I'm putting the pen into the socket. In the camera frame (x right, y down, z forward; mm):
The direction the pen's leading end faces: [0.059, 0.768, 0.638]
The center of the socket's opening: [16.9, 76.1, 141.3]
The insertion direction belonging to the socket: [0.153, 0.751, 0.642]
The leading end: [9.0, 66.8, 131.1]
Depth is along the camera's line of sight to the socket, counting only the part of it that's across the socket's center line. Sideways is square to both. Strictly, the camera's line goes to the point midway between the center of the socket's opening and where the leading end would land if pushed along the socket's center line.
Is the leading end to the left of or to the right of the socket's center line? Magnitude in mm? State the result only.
left, 6 mm
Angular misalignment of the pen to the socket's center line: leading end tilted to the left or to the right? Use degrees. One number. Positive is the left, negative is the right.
6
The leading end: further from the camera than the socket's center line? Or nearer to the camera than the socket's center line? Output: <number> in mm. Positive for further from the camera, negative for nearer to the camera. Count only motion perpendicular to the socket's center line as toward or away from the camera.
-1
